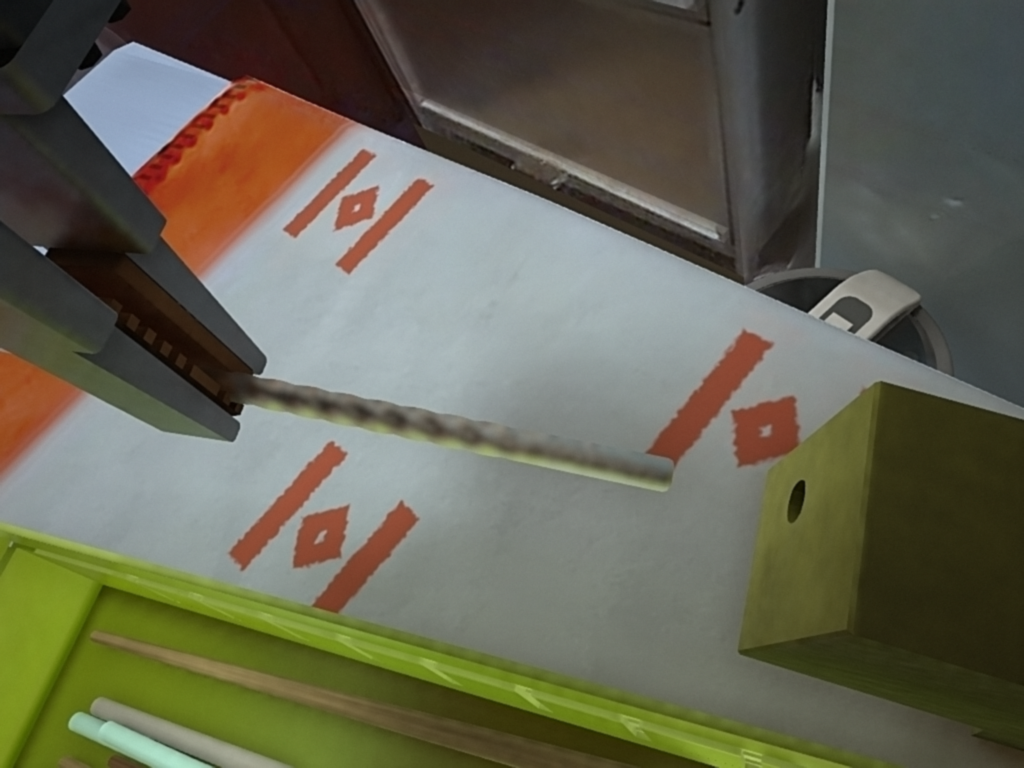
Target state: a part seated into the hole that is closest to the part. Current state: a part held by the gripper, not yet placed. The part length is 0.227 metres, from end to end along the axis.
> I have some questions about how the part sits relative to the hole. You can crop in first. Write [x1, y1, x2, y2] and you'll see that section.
[500, 320, 830, 650]
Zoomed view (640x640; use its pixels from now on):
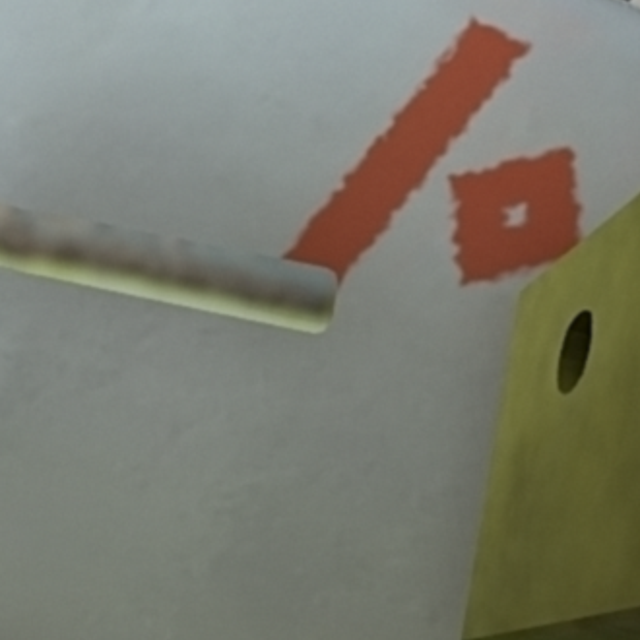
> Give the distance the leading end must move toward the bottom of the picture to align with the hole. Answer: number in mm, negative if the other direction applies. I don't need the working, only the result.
-1.8
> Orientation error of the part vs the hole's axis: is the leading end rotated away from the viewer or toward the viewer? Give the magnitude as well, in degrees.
2 degrees toward
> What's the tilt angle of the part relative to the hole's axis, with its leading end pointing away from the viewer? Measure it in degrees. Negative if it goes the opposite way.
-2
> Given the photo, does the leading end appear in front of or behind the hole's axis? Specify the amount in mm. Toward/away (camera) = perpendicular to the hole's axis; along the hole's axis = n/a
1.5 mm behind
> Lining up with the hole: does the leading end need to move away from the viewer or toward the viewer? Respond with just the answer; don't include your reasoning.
Toward
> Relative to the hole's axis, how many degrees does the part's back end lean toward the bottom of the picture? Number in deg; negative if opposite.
5
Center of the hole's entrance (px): (574, 351)
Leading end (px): (332, 303)
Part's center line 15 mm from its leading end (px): (162, 267)
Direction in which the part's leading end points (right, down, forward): [0.97, 0.19, -0.12]
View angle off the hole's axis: 73 degrees
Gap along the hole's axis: 20.3 mm
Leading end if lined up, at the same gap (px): (340, 283)
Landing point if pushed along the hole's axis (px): (563, 370)
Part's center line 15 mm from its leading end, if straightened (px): (165, 254)
